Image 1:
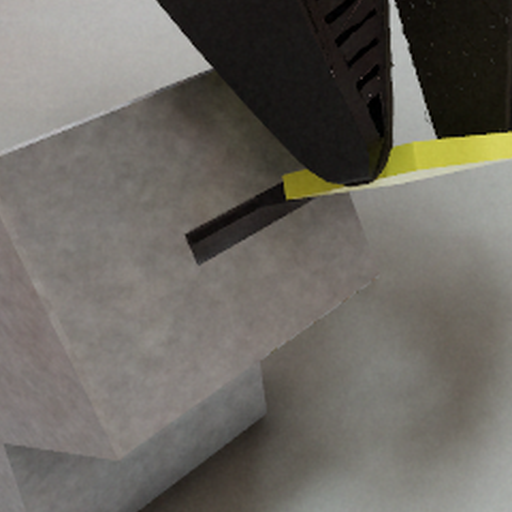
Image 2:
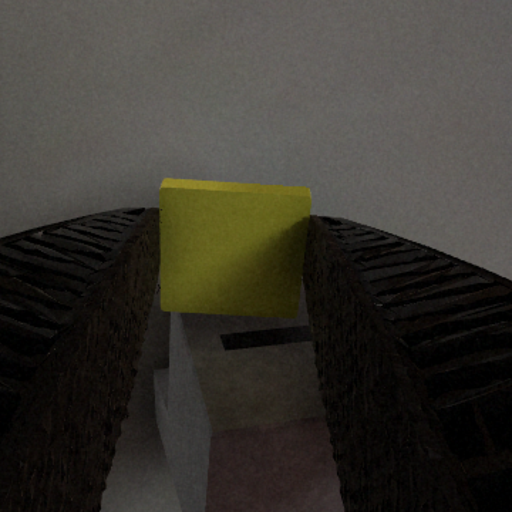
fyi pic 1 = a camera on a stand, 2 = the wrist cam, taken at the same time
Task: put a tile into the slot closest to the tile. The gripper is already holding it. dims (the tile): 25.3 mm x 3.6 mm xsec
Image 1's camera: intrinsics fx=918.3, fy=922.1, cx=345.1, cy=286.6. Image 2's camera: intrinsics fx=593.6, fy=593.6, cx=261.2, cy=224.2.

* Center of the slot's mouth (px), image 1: (256, 213)
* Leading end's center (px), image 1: (343, 180)
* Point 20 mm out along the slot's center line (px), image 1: (348, 196)
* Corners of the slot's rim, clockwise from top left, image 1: (184, 234), (308, 167), (319, 196), (198, 266)
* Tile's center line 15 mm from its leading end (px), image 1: (417, 162)
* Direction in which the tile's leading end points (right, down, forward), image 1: [-0.70, 0.08, 0.71]
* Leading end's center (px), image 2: (229, 309)
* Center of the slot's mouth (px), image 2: (287, 335)
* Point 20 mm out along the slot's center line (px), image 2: (299, 248)
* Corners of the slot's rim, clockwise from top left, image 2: (219, 334), (343, 321), (353, 336), (224, 350)
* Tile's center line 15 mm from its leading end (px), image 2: (233, 240)
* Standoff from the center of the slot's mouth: 7.4 mm
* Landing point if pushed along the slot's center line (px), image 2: (226, 340)
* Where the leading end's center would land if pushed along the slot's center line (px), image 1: (310, 186)
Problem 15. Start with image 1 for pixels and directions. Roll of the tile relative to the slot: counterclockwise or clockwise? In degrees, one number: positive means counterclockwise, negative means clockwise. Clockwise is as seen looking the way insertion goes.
-16
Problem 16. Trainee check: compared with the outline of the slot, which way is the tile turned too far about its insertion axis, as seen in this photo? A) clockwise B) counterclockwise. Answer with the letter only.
A
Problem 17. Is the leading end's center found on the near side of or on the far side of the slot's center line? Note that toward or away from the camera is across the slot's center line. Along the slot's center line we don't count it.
Far side
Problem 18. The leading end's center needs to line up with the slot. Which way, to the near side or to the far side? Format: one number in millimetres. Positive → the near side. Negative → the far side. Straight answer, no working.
12.0
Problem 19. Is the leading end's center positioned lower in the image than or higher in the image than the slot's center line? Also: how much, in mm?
2.5 mm higher
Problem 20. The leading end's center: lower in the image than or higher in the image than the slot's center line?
Higher
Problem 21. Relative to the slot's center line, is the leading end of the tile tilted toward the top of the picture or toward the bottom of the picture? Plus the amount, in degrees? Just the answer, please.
1° down
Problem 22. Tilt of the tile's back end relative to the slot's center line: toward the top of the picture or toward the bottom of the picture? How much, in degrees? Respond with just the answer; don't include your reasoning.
1° up
